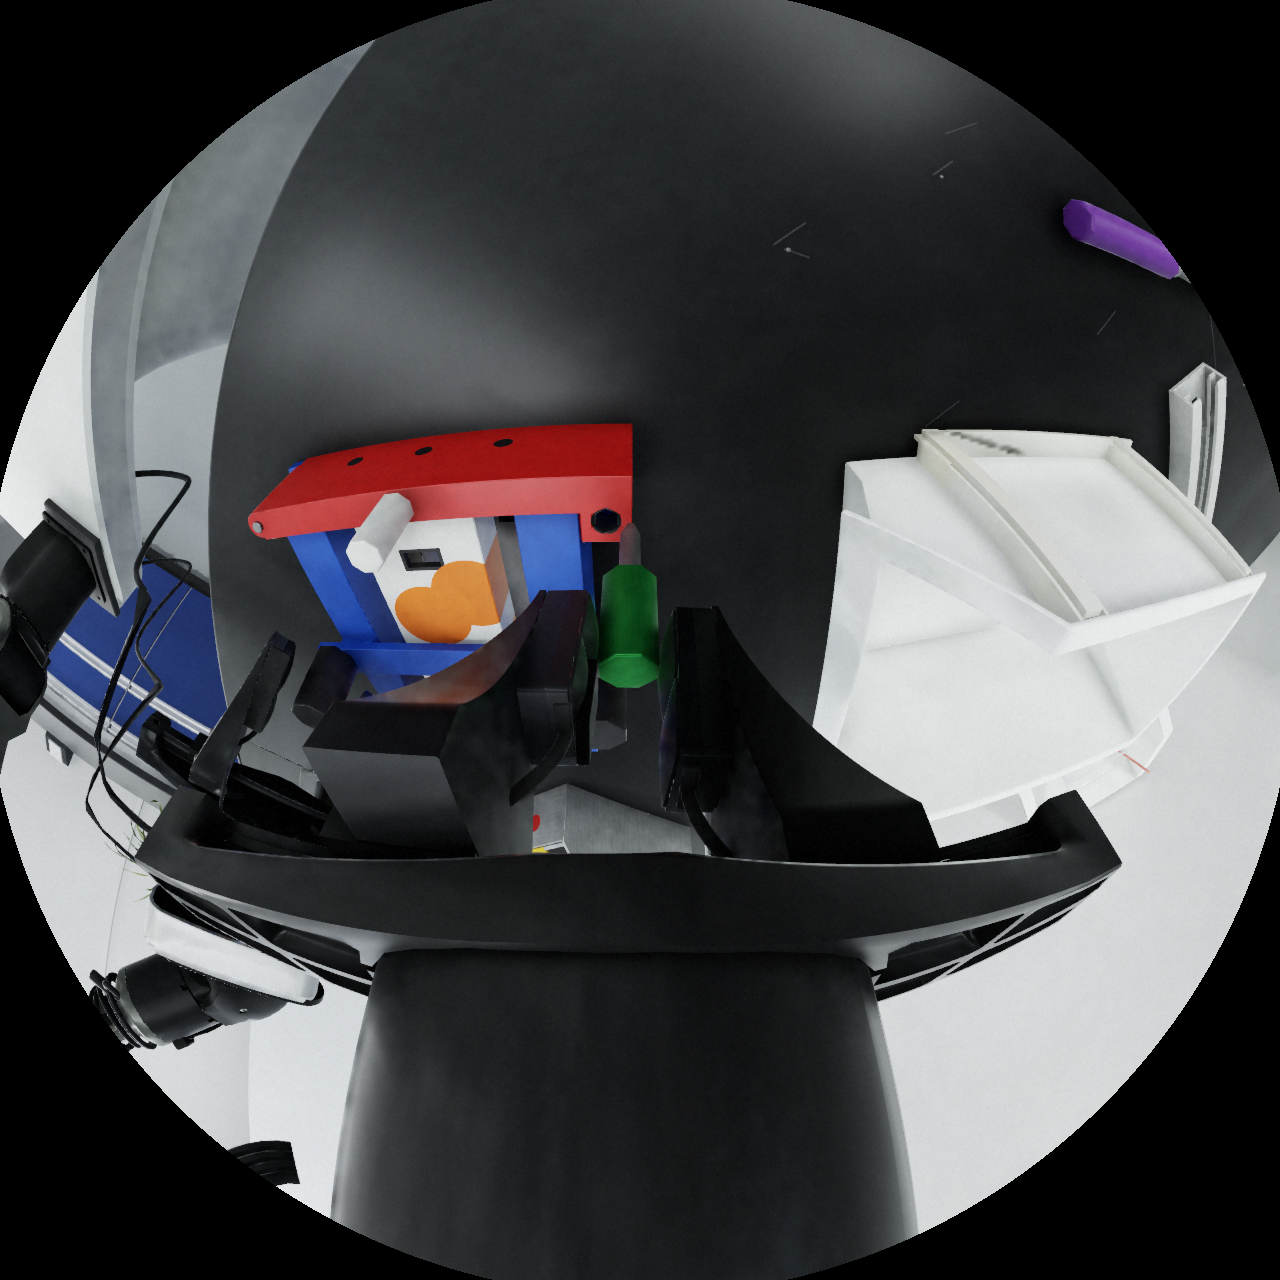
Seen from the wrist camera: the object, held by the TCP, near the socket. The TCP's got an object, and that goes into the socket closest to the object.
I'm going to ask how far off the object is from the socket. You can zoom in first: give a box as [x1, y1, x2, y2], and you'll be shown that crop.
[550, 470, 690, 610]
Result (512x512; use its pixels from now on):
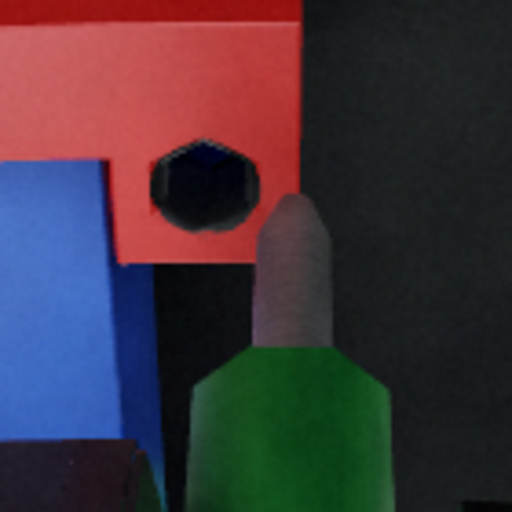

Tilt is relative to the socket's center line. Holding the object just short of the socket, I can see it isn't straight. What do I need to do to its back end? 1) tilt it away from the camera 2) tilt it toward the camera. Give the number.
2

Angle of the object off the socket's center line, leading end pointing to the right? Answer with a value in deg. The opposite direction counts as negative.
0

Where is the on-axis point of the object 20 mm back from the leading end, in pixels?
[291, 370]

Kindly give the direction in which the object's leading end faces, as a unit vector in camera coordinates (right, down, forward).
[0.00, -0.80, 0.60]

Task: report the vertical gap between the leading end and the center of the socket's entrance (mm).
2.6 mm

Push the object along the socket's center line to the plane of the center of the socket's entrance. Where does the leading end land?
[294, 187]

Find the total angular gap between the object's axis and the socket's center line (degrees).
4°
